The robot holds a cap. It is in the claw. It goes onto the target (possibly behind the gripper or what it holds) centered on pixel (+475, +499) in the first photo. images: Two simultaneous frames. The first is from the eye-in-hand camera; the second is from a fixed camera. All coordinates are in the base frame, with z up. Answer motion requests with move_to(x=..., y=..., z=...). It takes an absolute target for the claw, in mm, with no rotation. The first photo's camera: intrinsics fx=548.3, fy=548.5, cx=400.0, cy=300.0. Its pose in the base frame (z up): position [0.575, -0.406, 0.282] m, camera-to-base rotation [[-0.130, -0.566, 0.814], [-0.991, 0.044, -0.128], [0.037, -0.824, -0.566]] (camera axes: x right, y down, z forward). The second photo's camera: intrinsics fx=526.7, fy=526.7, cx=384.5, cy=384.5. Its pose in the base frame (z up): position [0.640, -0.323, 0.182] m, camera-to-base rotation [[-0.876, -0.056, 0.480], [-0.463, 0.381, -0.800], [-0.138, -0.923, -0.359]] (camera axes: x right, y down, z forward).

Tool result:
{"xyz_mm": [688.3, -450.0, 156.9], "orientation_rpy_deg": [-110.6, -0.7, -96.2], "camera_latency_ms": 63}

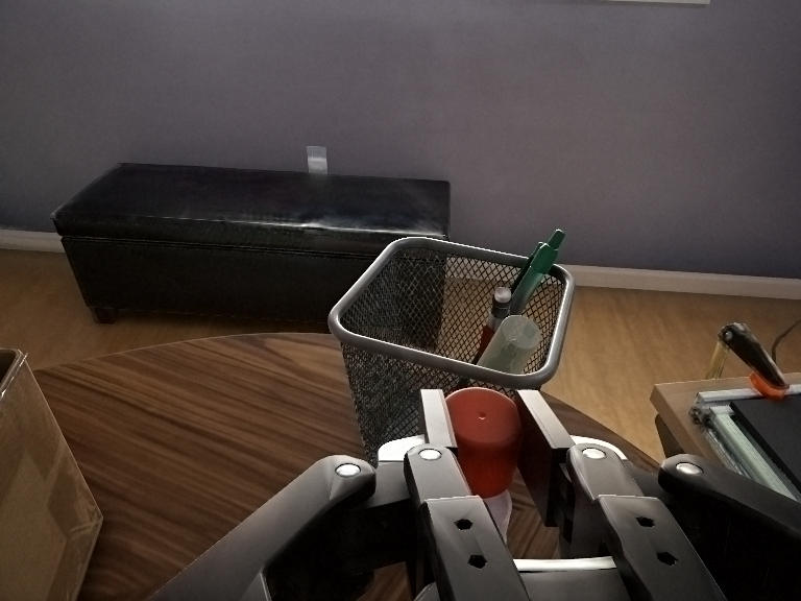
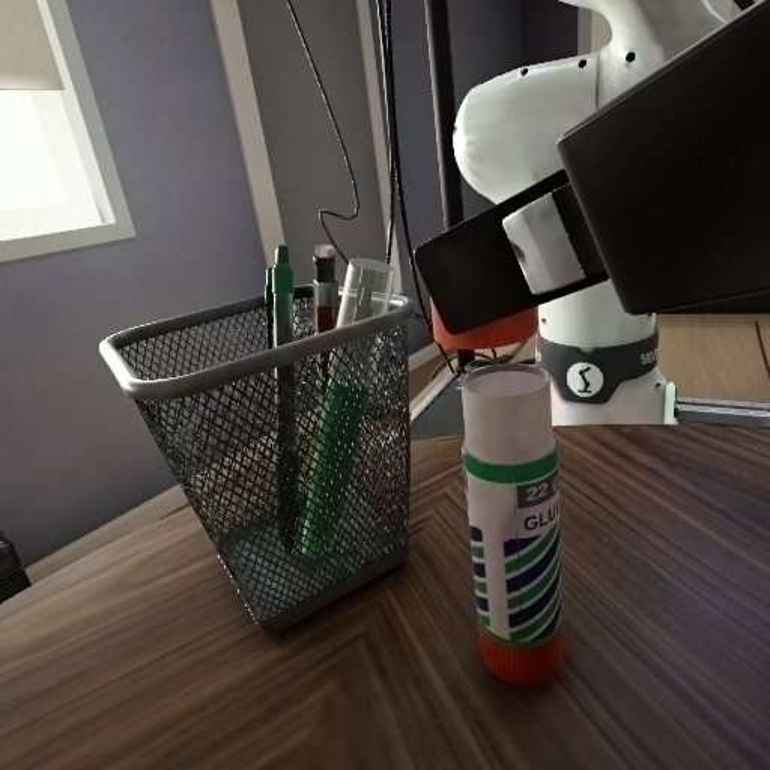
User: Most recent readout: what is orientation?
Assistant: [-110.6, -0.7, -96.2]
